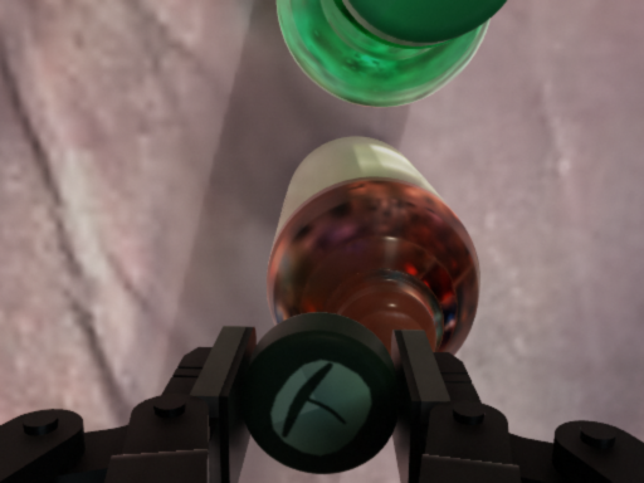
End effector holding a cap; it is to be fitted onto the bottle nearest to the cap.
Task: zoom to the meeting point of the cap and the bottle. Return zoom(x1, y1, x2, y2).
zoom(130, 143, 470, 483)
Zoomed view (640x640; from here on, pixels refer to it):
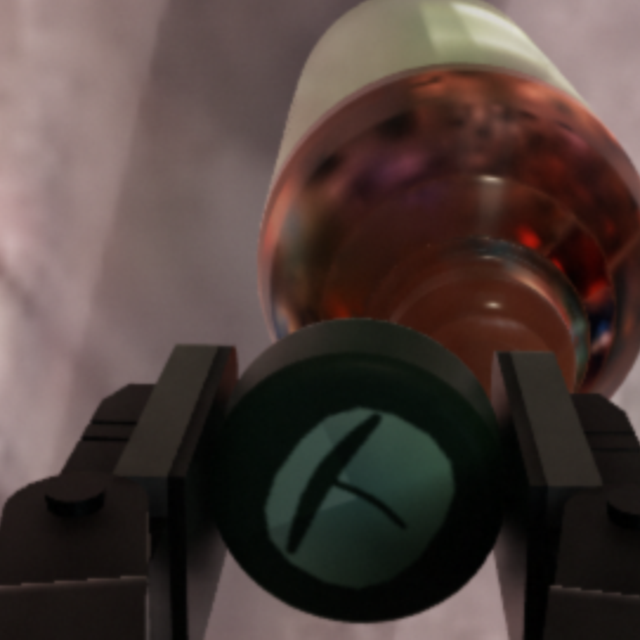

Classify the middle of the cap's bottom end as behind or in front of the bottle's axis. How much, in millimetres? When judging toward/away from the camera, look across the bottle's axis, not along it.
5.4 mm in front

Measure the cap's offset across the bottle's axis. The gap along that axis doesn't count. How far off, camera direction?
5.4 mm too close to the camera.

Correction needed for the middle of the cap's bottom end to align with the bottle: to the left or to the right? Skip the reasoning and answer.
right

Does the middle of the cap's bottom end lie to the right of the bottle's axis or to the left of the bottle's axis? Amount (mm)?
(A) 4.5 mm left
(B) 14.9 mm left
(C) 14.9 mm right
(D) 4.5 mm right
B

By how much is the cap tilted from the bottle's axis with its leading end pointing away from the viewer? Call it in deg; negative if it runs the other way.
4
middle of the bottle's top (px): [482, 389]
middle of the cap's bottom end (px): [362, 440]
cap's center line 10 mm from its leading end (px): [361, 478]
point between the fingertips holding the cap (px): [363, 448]
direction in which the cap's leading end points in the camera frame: [0.01, -0.20, 0.98]
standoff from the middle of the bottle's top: 22.9 mm
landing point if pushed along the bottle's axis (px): [364, 360]
